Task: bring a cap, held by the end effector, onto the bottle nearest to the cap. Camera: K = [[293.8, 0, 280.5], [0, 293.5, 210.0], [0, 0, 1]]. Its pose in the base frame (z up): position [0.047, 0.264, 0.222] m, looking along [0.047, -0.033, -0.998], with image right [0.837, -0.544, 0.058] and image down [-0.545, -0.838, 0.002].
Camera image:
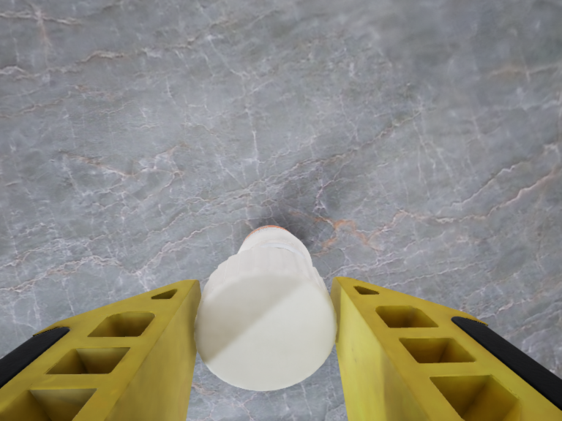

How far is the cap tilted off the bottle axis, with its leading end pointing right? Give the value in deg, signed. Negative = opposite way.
-1

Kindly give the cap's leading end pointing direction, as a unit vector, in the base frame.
[0.12, 0.23, -0.97]

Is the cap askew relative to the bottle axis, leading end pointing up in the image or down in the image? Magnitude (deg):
Up, 15 degrees

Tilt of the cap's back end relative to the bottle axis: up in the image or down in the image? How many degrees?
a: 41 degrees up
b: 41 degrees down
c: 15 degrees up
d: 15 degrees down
d

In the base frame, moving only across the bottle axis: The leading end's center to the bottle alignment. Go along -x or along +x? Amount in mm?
+x, 3.2 mm

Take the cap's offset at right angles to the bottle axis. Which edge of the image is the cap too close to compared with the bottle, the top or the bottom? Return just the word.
top

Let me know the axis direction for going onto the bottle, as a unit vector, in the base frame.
[0.00, 0.00, -1.00]

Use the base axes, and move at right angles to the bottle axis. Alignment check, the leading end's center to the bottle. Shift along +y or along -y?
-y

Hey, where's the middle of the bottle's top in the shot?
(275, 279)

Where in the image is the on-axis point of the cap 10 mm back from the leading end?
(266, 323)

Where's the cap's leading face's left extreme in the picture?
(201, 306)

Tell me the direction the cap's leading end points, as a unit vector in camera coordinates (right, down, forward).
[-0.08, -0.26, 0.96]

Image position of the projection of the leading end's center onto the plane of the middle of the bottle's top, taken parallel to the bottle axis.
(265, 276)

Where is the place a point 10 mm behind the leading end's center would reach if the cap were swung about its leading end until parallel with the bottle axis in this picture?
(265, 315)
